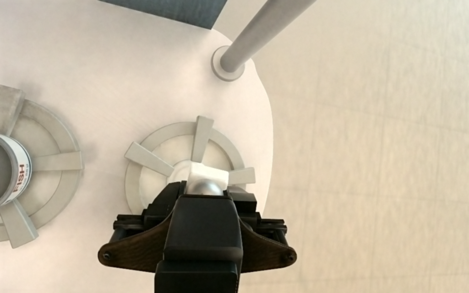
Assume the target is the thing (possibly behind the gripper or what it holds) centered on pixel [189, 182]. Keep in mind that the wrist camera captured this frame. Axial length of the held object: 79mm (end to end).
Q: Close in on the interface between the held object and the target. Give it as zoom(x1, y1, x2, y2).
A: zoom(150, 130, 260, 240)
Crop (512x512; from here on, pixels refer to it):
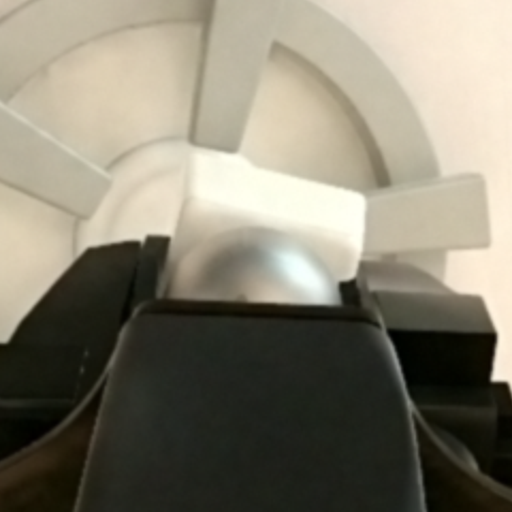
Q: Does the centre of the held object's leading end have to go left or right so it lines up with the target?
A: left
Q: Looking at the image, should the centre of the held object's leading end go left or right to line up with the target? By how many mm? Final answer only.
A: left, 6.3 mm
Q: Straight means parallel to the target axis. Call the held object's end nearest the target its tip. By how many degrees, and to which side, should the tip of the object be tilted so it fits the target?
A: 12° to the left
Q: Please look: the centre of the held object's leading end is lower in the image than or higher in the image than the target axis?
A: higher
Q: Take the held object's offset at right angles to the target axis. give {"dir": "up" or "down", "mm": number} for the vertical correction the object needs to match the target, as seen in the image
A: {"dir": "down", "mm": 1.3}
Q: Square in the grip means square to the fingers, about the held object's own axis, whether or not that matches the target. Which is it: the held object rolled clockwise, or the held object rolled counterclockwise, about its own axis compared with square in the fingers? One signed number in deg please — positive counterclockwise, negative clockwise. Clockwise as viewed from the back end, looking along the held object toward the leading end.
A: -11
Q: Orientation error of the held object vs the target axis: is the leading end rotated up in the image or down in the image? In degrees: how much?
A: down, 1 degree
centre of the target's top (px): (183, 243)
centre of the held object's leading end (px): (254, 263)
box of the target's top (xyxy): [107, 167, 258, 319]
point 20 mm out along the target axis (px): (198, 254)
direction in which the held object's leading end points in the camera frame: [-0.10, 0.04, 0.99]
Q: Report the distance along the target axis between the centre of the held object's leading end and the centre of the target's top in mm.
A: Can't tell exactly from nearly end-on: probably 31 to 61 mm. A side view would settle it.
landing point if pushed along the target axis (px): (211, 236)
